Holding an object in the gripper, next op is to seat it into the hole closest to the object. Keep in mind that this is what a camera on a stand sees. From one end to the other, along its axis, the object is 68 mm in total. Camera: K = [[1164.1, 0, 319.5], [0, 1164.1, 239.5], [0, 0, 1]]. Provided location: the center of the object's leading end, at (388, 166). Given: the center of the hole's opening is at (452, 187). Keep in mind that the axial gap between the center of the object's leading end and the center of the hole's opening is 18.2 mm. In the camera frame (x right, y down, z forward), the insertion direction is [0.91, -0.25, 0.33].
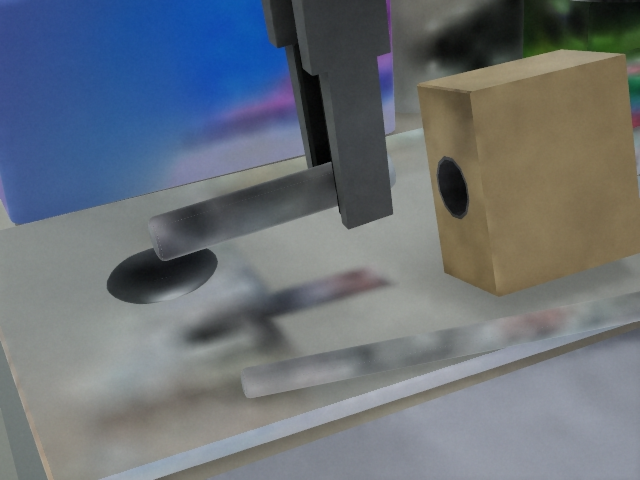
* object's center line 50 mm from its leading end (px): (217, 220)
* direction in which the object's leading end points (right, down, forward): [0.91, -0.30, 0.28]
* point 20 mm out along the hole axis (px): (389, 205)
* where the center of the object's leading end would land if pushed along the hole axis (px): (446, 151)
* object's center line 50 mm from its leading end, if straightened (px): (216, 211)
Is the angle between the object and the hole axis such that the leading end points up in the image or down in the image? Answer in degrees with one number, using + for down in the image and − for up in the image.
-3
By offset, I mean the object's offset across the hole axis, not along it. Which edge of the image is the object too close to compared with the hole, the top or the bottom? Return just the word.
top
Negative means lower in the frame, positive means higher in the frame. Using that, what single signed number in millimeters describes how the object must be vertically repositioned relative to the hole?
-10.2 mm
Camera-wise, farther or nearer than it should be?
Nearer
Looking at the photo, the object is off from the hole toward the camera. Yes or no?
Yes
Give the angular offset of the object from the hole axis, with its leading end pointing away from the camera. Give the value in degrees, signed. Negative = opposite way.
-3
